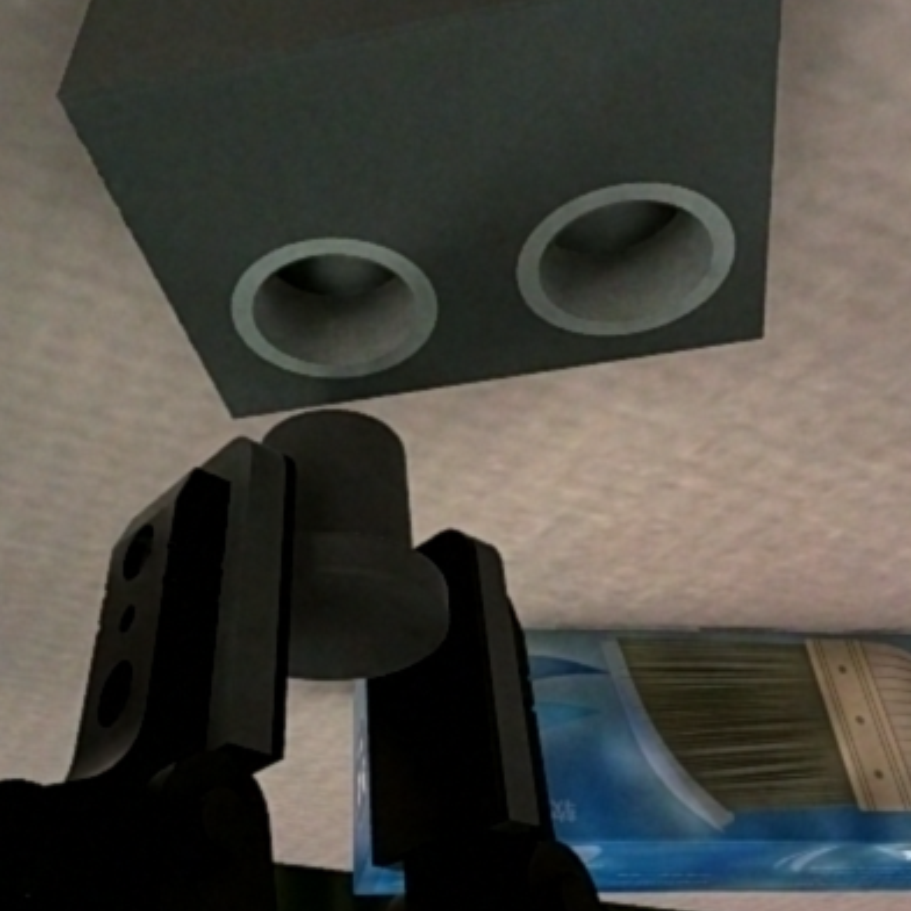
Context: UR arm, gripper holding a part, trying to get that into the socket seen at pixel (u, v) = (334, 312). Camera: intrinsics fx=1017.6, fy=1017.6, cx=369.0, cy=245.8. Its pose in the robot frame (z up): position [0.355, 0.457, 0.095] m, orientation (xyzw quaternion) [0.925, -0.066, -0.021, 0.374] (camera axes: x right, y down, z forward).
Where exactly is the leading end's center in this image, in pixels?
(331, 448)

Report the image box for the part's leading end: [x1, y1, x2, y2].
[258, 404, 405, 489]

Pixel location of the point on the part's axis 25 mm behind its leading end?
(329, 613)

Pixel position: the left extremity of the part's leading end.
(258, 448)

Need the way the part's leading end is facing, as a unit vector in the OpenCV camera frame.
[-0.01, -0.69, 0.72]

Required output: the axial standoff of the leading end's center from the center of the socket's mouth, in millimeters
12 mm

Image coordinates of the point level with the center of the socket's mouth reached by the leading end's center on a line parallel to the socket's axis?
(333, 381)

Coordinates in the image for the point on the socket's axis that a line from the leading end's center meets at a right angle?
(333, 381)

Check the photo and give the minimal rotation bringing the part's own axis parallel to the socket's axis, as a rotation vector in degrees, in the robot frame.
[0, 0, 0]

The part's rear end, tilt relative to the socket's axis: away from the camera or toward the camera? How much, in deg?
0.0 degrees

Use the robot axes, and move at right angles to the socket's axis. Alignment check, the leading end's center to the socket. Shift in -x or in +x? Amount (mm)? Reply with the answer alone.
+x, 3 mm

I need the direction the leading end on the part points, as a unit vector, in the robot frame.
[0.00, 0.00, -1.00]

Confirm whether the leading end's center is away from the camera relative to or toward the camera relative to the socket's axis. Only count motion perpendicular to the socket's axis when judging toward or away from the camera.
away

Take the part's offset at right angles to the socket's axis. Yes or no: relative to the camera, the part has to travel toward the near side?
Yes
